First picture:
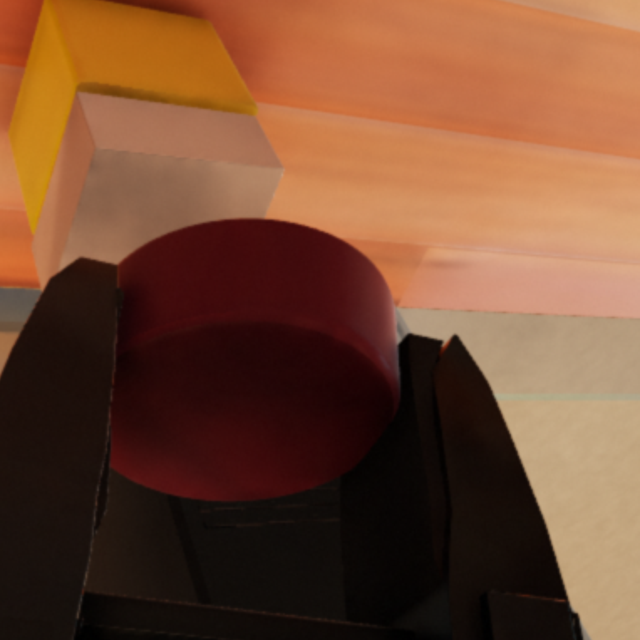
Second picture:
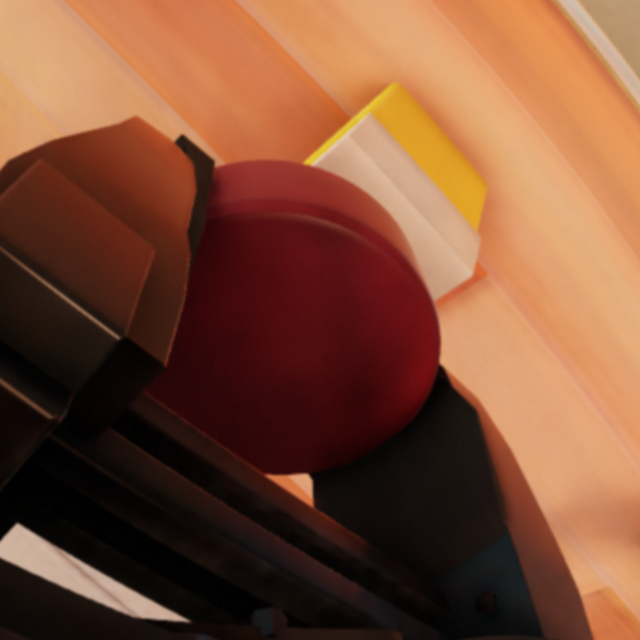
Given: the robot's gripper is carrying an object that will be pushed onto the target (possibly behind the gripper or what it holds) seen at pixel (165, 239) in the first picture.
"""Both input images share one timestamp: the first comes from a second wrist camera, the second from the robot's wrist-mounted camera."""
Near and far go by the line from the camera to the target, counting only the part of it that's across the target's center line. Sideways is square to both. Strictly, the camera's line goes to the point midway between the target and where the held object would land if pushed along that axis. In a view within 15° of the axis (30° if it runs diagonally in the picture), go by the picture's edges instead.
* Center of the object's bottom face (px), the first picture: (244, 318)
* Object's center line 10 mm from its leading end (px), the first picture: (246, 378)
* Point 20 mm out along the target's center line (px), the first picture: (201, 333)
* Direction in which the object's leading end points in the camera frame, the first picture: [-0.07, -0.69, 0.72]
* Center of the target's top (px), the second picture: (346, 258)
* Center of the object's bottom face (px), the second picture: (270, 295)
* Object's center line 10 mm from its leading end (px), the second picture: (265, 337)
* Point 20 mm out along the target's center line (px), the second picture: (307, 321)
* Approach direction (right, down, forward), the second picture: [0.33, -0.54, 0.78]
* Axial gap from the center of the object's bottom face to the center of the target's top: 19 mm
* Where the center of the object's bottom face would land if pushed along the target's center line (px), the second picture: (312, 238)
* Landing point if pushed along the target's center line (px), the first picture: (207, 231)
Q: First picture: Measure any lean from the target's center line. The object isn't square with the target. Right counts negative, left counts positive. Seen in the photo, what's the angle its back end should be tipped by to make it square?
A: -17°
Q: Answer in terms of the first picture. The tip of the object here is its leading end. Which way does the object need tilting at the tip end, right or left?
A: Left
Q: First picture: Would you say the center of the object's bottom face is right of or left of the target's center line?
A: Right
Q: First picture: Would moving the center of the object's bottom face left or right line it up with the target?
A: Left
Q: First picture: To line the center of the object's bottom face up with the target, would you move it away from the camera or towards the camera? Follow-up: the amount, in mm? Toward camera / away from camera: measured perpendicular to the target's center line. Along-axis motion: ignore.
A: 2 mm towards
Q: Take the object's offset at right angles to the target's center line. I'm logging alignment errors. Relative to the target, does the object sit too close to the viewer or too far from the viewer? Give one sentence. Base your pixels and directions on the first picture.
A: It sits too far from the viewer.
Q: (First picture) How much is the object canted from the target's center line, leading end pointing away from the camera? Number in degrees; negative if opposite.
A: -1
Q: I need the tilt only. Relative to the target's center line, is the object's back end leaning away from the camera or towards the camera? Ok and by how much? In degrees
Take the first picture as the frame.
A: 1° away
